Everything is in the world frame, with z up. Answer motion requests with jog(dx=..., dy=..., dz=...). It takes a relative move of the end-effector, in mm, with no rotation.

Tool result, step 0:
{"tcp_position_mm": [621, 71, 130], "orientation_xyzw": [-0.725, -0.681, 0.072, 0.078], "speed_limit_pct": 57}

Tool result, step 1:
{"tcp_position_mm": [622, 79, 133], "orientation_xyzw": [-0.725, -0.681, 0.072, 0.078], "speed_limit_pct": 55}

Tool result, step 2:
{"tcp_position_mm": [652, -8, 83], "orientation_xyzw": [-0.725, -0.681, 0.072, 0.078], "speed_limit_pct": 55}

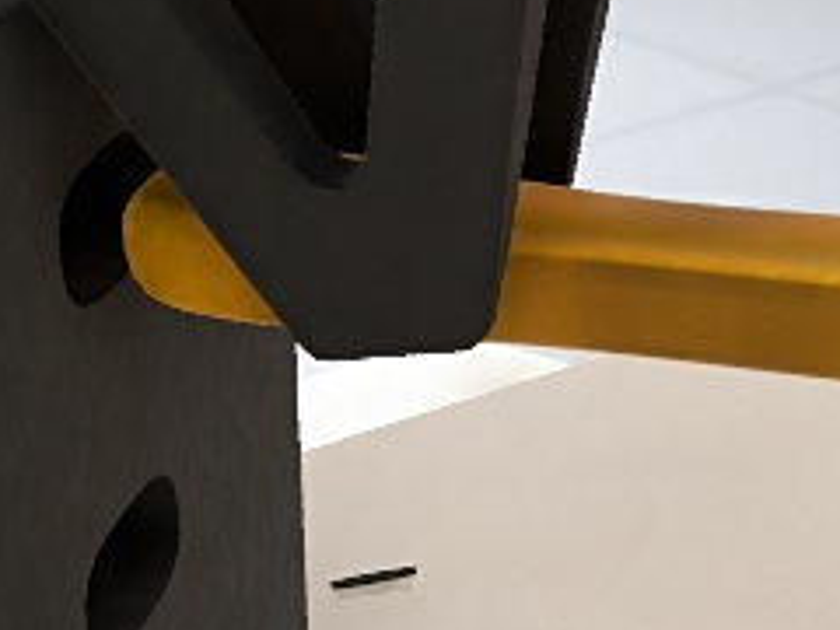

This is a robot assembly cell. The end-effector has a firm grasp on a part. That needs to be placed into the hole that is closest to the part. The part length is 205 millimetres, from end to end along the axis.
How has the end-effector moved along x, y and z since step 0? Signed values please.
[31, -79, -47]
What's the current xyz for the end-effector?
[652, -8, 83]
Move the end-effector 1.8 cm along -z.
jog(dx=0, dy=0, dz=-18)
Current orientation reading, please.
[-0.725, -0.681, 0.072, 0.078]
